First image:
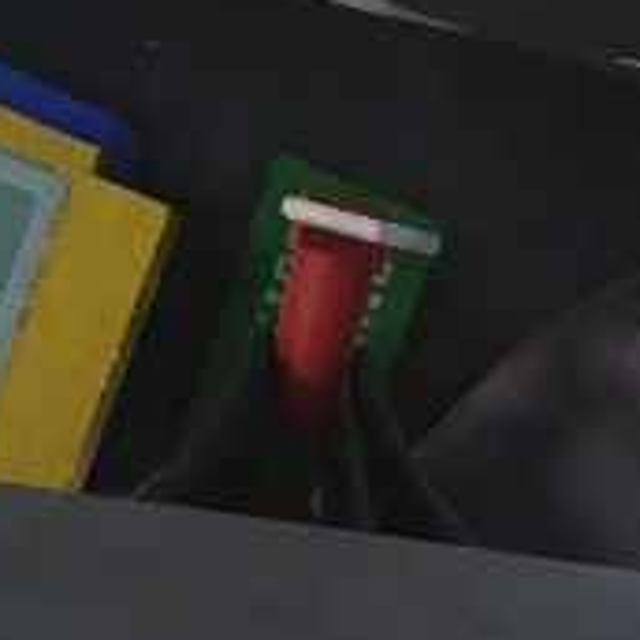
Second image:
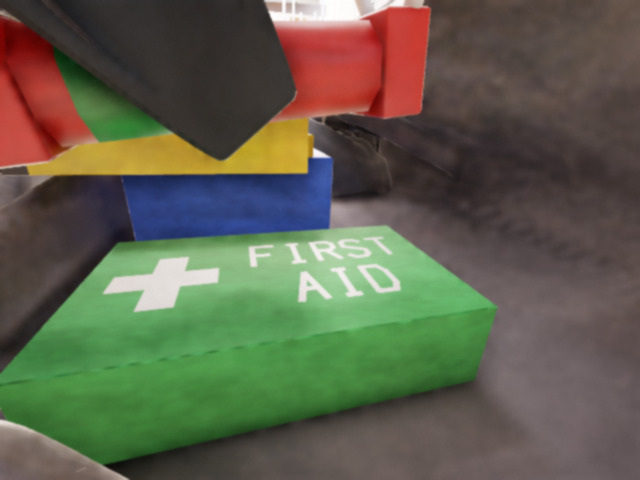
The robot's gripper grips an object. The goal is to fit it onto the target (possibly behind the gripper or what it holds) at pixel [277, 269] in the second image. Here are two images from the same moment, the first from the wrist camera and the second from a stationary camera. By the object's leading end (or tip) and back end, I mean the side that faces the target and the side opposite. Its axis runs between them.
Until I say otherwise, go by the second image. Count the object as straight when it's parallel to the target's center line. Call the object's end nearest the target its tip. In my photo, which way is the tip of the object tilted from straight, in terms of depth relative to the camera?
Away from the camera
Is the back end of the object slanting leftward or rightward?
It slants leftward.
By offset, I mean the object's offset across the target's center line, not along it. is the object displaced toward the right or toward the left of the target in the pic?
toward the left
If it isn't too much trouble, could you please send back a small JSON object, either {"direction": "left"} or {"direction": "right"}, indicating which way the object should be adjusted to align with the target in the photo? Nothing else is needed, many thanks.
{"direction": "right"}
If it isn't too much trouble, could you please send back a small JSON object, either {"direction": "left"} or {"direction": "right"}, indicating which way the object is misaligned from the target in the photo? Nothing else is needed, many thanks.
{"direction": "left"}
